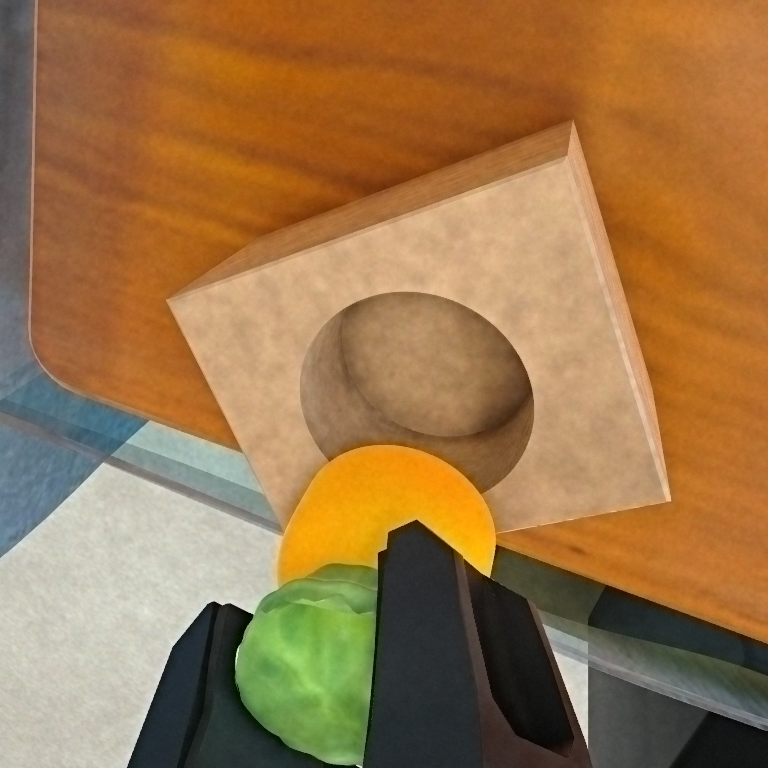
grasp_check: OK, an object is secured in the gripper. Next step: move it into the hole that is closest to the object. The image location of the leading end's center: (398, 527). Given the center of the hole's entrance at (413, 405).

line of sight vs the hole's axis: 29°
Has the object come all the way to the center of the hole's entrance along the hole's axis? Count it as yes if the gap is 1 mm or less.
yes
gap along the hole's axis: 1 mm
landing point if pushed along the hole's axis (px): (399, 524)
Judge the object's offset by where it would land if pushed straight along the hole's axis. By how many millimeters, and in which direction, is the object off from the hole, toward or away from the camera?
25 mm away from the camera
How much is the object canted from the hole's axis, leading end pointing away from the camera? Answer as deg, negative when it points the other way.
1
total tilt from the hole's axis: 1°
